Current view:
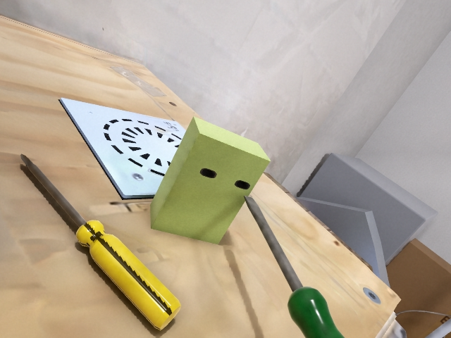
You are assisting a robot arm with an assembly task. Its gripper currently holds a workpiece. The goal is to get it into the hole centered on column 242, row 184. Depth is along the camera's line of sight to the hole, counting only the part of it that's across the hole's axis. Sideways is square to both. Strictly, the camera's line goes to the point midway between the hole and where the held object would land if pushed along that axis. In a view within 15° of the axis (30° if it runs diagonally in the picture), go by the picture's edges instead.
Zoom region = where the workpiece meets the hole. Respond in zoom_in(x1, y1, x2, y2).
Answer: zoom_in(190, 160, 290, 260)
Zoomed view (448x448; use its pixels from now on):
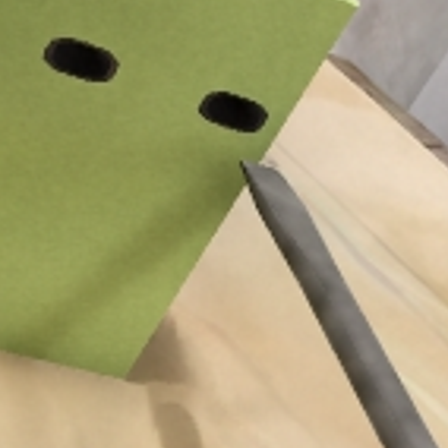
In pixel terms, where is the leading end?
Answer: (259, 166)
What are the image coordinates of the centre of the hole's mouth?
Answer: (233, 112)
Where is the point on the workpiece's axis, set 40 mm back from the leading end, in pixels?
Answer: (359, 355)
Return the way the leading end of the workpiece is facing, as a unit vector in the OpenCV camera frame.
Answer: [-0.27, -0.54, 0.80]
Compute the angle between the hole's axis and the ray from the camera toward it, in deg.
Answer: 37 degrees
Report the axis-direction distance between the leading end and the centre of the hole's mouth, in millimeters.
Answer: 2.3 mm
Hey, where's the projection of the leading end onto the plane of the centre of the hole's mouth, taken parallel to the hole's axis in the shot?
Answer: (255, 158)
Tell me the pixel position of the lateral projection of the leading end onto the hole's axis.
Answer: (238, 120)
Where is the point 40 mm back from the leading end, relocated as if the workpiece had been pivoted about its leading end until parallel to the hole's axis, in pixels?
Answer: (347, 345)
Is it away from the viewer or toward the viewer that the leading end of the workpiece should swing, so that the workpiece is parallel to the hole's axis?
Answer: Away
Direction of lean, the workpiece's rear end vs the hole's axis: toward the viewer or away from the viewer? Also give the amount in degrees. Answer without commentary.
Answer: Away, 4 degrees
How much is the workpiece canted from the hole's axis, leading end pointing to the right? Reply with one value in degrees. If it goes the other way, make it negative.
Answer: -1
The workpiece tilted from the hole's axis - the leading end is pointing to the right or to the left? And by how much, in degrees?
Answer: Left, 1 degree
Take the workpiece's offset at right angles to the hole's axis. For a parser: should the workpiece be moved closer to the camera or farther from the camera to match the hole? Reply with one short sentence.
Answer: It should be moved closer to the camera.
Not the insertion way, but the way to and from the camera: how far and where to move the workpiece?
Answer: 9.9 mm closer to the camera
